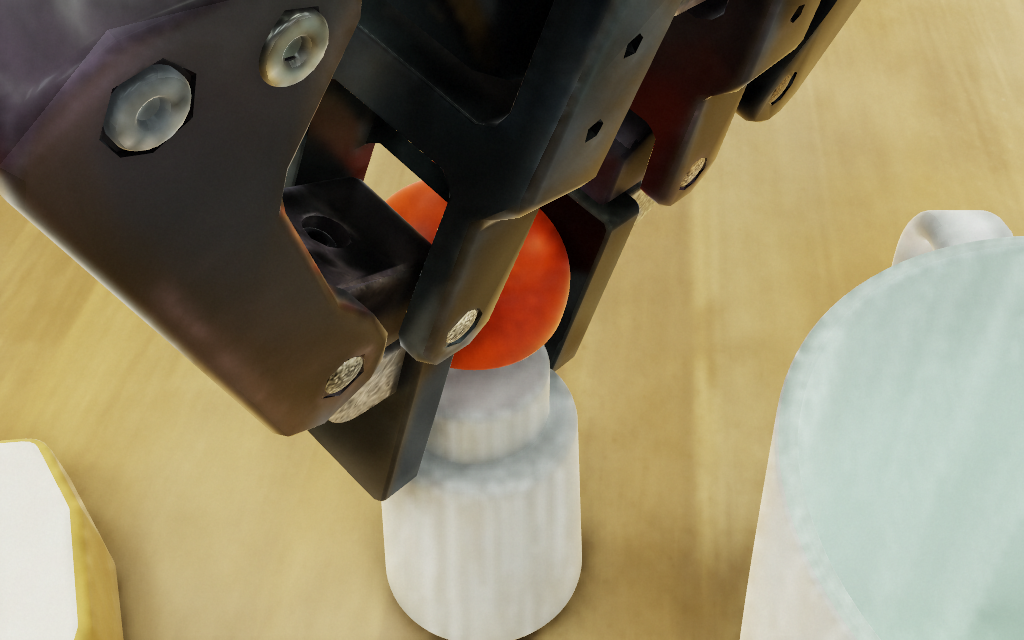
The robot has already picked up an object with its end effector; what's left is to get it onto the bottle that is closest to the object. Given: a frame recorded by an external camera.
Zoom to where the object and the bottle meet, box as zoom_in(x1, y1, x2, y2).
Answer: zoom_in(280, 160, 660, 540)
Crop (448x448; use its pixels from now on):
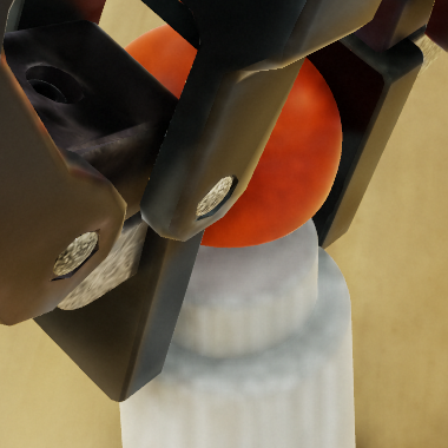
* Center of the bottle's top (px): (229, 237)

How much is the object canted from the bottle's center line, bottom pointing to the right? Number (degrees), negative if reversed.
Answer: -13

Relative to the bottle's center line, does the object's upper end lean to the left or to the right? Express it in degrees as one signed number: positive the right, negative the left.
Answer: 13
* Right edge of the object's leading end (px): (332, 158)
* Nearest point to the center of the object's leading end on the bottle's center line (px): (225, 167)
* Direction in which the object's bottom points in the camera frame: [-0.22, 0.61, 0.76]
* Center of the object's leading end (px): (212, 147)

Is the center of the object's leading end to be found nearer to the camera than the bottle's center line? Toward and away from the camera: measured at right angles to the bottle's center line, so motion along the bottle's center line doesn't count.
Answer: No

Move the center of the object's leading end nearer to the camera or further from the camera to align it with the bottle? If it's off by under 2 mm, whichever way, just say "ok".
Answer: Nearer
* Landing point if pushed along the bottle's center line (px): (216, 217)

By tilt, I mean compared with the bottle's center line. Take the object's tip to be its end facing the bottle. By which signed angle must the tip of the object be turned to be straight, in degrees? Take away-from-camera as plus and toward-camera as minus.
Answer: -8°

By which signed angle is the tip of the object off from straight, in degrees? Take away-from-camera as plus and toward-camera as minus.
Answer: +8°

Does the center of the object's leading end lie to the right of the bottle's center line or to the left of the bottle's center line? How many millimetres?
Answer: Left, 1 mm

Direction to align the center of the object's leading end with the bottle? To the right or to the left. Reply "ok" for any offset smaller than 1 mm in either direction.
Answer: Right
